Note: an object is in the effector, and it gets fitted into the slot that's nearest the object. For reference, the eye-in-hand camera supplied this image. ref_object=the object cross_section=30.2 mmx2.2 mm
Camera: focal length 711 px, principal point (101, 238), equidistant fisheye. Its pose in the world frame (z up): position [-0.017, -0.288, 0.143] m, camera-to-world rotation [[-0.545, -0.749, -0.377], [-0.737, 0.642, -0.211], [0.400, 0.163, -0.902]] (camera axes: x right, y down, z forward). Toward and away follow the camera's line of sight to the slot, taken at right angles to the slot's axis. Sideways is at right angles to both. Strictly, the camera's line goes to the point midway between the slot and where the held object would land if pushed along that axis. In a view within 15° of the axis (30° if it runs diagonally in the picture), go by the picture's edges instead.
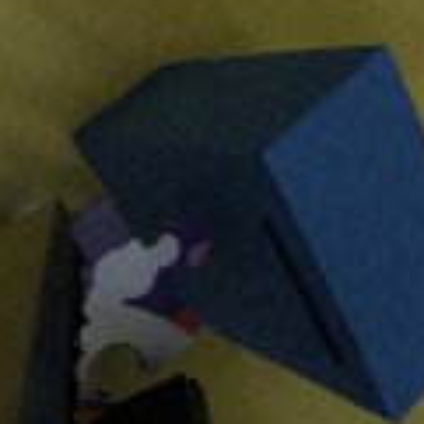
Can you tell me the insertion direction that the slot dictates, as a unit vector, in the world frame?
[-0.03, -1.00, 0.00]
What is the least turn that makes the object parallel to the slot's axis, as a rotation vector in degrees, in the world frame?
[4, 0, -2]
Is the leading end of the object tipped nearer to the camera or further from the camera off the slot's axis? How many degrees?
5° nearer
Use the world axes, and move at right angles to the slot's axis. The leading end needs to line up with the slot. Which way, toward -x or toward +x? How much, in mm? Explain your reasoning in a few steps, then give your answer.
Move toward the bottom of the picture ≈ 19.3 mm, along [-0.85, 0.03, 0.53]
Move further from the camera ≈ -4.2 mm, along [-0.53, 0.02, -0.85]
x: 19.3 × -0.85 + -4.2 × -0.53 = -14.2 mm
Final answer: 14.2 mm -x
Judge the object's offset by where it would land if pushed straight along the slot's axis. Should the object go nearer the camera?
Yes
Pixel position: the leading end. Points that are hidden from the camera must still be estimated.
(202, 223)
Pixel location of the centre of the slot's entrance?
(304, 294)
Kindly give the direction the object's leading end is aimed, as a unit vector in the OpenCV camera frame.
[0.76, -0.64, 0.14]
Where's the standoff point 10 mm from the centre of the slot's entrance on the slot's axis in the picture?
(260, 337)
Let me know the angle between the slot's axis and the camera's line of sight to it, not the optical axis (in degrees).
68
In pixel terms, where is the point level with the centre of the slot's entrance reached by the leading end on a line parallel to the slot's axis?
(216, 211)
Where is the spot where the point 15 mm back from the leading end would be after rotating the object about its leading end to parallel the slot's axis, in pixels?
(134, 282)
